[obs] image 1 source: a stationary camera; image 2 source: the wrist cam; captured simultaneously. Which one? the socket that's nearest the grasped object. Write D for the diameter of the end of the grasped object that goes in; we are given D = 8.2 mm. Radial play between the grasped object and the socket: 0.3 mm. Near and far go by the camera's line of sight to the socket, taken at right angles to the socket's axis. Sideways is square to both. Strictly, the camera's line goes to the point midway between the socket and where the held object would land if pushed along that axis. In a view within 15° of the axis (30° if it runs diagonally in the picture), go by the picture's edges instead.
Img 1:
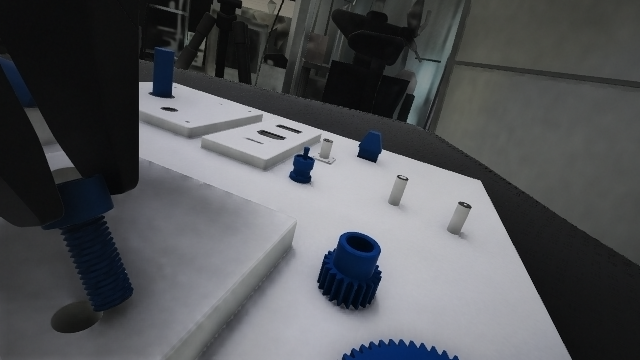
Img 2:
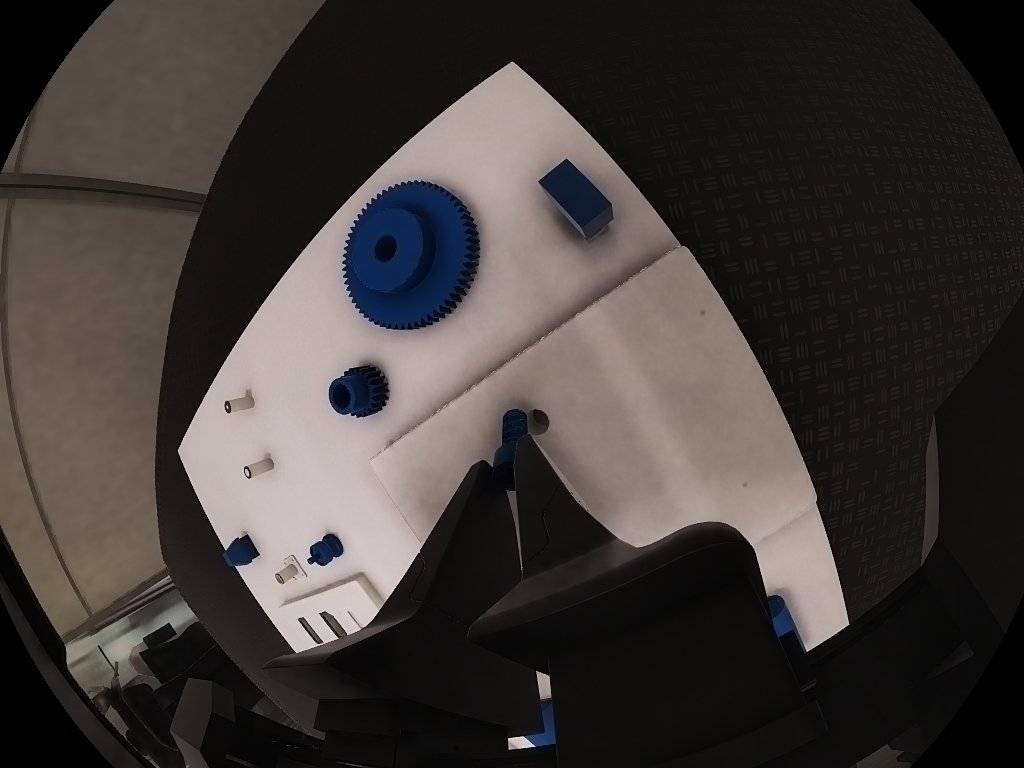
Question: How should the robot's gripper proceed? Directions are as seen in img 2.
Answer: Tilt the grasped object's back end 15 deg left and 23 deg up in the image, pivoting on its leading end. Move the grasped object 6.6 mm right and 1.8 mm down in the image. Then slide it straight in.
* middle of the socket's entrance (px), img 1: (77, 315)
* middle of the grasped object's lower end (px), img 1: (114, 300)
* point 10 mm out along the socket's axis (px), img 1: (76, 279)
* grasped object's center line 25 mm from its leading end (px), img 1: (71, 196)
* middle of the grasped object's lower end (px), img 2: (515, 418)
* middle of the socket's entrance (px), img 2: (536, 422)
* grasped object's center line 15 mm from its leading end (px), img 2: (515, 446)
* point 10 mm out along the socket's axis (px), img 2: (528, 429)
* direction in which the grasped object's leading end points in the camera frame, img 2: [0.00, -0.52, 0.86]
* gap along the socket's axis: 3.5 mm
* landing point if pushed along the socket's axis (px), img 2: (517, 416)
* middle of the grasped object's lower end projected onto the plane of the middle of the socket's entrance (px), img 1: (114, 312)
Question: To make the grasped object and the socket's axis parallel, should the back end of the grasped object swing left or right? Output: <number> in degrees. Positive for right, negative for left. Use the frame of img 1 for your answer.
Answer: 17
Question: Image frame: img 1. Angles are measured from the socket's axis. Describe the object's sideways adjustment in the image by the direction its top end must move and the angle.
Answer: Right, 17°
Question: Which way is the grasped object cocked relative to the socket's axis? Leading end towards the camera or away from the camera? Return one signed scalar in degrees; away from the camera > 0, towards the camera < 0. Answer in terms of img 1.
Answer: -23
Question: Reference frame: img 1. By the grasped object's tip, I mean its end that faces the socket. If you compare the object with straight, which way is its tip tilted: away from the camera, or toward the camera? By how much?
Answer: Toward the camera, 23 degrees
